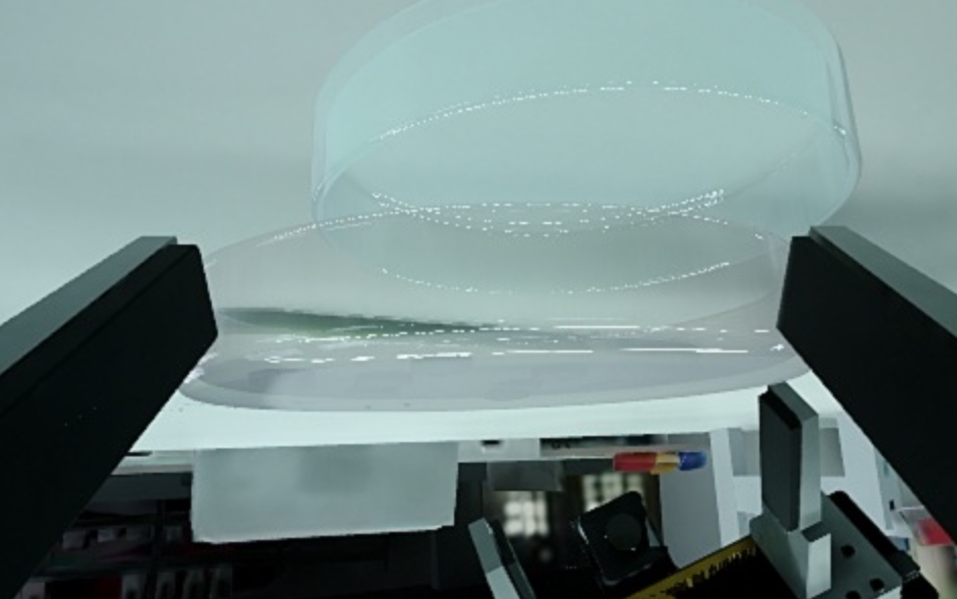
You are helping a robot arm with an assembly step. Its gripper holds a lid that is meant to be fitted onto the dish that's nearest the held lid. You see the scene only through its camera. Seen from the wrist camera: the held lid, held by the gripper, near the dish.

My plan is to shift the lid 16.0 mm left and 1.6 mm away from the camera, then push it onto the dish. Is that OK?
Not yet. That move goes the wrong way. Swing the lid's rear end 2.3 degrees towards the camera, pivoting on its leading end. Move the lid 16.0 mm right and 1.6 mm away from the camera. Then guide it straight on.

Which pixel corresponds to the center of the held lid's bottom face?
[497, 301]

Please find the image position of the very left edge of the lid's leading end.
[217, 315]

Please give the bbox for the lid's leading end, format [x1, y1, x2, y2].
[180, 199, 803, 345]

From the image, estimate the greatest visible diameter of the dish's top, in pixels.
551

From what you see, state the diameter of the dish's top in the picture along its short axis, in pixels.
205

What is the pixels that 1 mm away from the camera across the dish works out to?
1.9

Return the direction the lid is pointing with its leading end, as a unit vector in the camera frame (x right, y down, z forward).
[-0.04, -0.98, 0.19]

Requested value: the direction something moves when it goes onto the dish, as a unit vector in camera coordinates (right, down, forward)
[-0.05, -0.97, 0.23]

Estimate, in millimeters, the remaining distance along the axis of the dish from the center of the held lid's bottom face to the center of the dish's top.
13.9 mm

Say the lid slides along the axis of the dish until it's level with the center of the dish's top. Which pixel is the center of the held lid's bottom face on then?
[494, 230]

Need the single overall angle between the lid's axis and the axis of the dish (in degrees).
2.4
